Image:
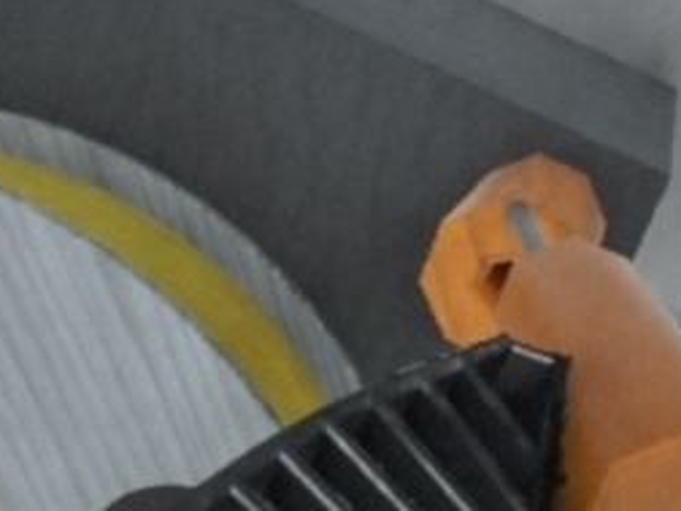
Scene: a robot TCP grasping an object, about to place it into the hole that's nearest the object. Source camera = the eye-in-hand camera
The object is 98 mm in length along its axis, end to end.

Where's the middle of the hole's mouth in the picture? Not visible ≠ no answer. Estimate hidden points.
[502, 284]
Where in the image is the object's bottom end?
[516, 210]
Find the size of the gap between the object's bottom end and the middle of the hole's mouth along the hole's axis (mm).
3 mm
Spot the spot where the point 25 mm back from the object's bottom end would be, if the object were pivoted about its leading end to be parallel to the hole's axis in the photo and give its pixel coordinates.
[487, 251]
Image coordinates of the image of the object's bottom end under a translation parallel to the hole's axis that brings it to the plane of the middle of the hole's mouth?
[519, 207]
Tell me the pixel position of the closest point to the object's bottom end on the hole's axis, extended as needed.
[499, 289]
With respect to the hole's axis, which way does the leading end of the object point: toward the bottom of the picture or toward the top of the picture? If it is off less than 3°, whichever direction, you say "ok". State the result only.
ok
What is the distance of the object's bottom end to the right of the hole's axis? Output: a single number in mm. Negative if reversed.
3
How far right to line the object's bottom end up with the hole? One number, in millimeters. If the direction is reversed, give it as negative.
-3
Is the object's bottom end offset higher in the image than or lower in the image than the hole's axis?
Higher
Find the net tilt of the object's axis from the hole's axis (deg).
13.8°
